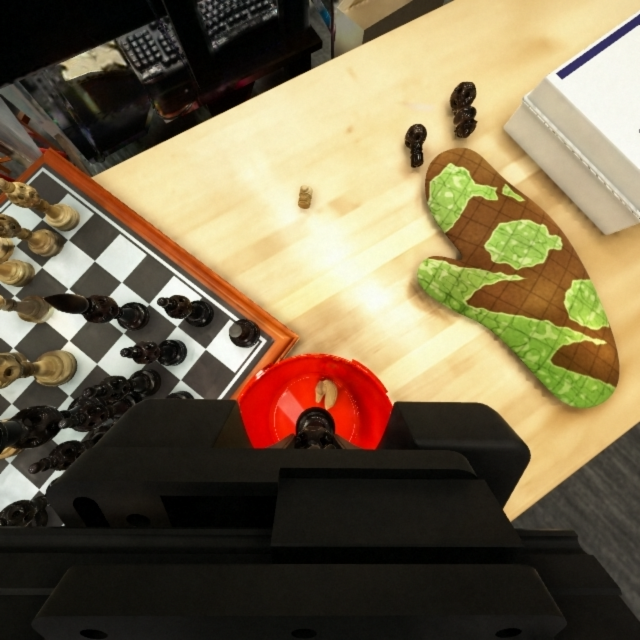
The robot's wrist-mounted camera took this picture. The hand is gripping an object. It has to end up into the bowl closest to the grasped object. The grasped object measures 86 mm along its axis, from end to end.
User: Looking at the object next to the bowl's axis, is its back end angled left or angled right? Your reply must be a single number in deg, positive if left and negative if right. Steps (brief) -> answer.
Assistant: Leading end at (315, 427)
30 mm back along its center line: (315, 440)
If it were straight, that would be at (315, 440)
The difference has a component of 0.1 px right
At about 1.54 px/mm, that's 0.1 / 1.54 = 0.1 mm
Its back end leans asin(0.1 / 30) = 0° that way
Final answer: 0

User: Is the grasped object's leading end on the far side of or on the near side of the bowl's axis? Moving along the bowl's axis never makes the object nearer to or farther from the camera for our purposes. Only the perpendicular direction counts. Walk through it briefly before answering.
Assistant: Leading end at (315, 427), bowl at (314, 443)
Gap along the axis ≈ 3.4 mm
Pushed straight in, it lands at (315, 426)
Its miss has a component of 17.0 px to the near side
Scale that way ≈ 1.35 px/mm
Offset = 17.0 / 1.35 = 12.6 mm
Final answer: Near side

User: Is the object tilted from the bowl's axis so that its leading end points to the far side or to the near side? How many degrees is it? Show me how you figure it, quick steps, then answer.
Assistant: If it were straight, the object would be seen about 15° from end-on
It's seen about 15° from end-on
Its back end leans 15 - 15 = 0°
Final answer: 0°

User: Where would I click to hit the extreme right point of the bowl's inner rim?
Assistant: (400, 440)

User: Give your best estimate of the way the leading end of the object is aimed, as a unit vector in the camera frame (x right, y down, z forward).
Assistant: [-0.03, 0.16, 0.99]

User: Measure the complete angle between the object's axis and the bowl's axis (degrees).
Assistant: 1°
